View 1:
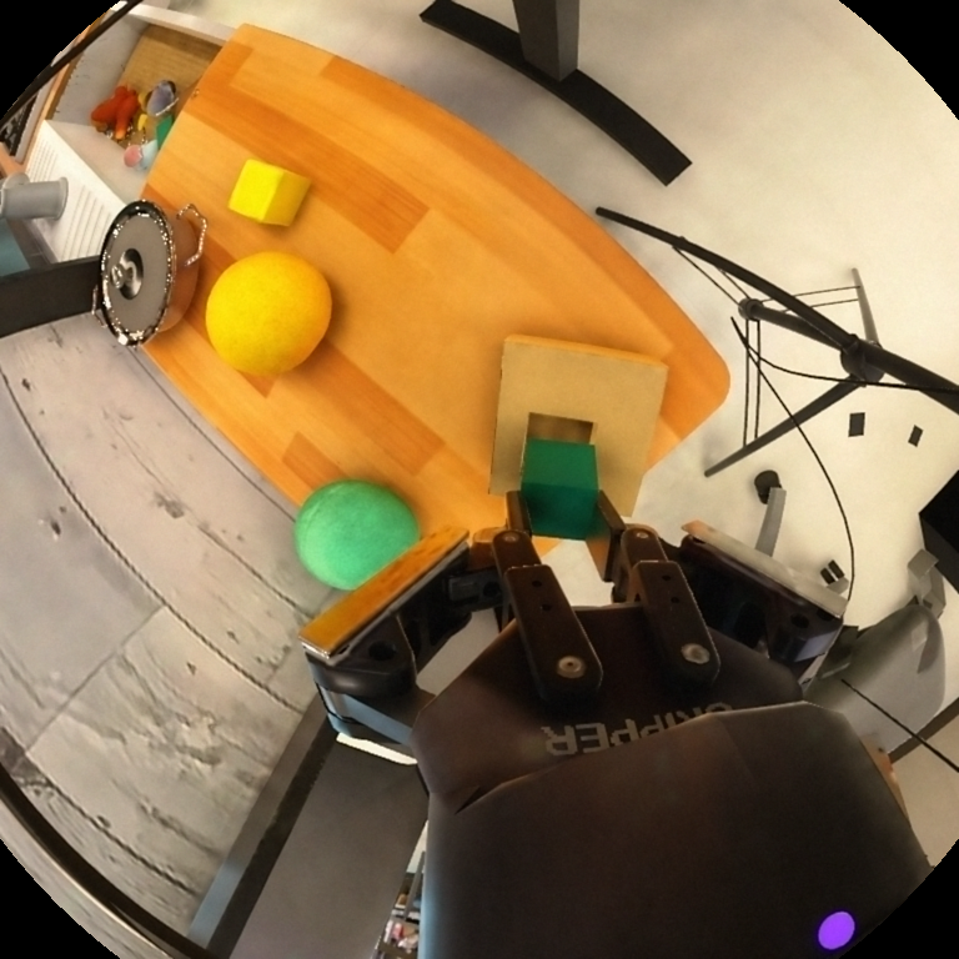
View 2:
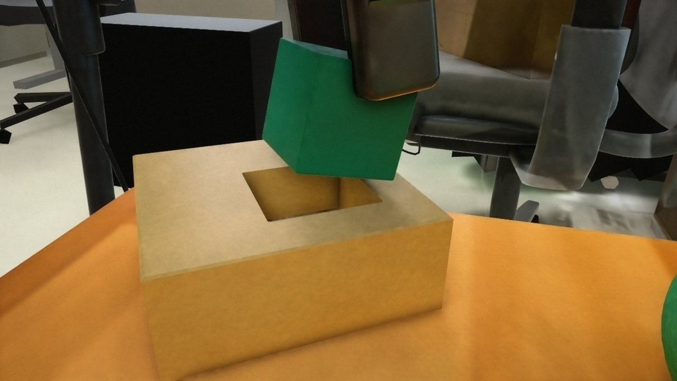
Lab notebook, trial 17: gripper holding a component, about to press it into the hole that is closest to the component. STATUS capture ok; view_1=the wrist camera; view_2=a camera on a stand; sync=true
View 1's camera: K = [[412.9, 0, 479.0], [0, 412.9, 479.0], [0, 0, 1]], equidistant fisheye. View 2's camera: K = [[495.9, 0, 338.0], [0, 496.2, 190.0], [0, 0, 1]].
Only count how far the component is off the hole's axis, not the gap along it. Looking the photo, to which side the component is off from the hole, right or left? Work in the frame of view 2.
Right

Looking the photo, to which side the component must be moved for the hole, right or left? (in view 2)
Left

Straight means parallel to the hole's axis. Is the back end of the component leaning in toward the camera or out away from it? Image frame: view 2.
away

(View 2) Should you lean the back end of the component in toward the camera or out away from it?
toward

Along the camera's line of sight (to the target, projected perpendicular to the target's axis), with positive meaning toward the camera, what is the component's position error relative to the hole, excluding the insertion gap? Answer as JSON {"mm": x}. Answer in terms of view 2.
{"mm": -2.5}

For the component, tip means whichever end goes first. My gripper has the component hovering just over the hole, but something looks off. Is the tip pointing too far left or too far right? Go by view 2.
Too far left.
